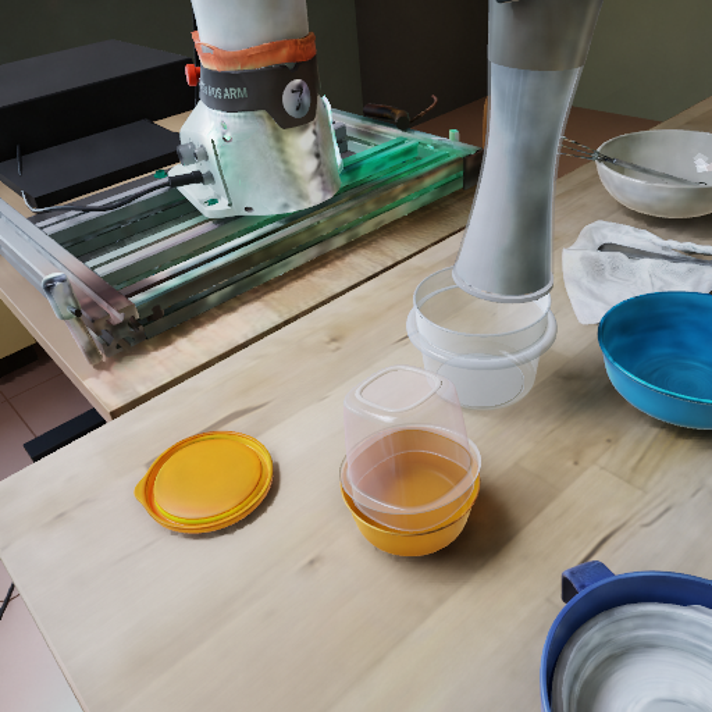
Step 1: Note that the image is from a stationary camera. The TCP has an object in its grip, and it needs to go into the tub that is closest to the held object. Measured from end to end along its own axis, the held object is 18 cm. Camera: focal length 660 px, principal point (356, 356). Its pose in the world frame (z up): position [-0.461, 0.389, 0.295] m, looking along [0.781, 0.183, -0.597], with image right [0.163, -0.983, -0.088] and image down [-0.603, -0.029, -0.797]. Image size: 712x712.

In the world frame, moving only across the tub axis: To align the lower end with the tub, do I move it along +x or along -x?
-x
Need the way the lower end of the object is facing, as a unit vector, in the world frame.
[-0.03, 0.09, -1.00]
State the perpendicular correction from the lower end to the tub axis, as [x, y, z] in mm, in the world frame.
[-3.8, 12.5, 0.0]
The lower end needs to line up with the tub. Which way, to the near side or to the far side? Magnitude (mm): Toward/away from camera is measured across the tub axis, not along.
near side, 4.0 mm
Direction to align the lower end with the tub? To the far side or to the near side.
near side
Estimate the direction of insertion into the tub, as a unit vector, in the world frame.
[0.00, 0.00, -1.00]
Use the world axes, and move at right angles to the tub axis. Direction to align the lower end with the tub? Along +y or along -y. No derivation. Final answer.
+y
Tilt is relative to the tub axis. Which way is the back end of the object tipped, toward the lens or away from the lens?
Away from the lens
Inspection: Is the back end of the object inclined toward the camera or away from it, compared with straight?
The back end is inclined 2° away from the camera.
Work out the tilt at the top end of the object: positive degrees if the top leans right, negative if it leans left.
+5°
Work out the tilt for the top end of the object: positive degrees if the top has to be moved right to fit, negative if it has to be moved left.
-5°
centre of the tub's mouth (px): (481, 296)
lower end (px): (502, 278)
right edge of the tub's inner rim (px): (549, 297)
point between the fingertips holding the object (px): (561, 4)
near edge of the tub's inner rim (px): (478, 334)
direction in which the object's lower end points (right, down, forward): [-0.01, 0.81, 0.59]
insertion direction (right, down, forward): [0.09, 0.80, 0.60]
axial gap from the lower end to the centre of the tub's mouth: 11.1 mm
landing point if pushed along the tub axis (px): (501, 293)
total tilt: 5 degrees
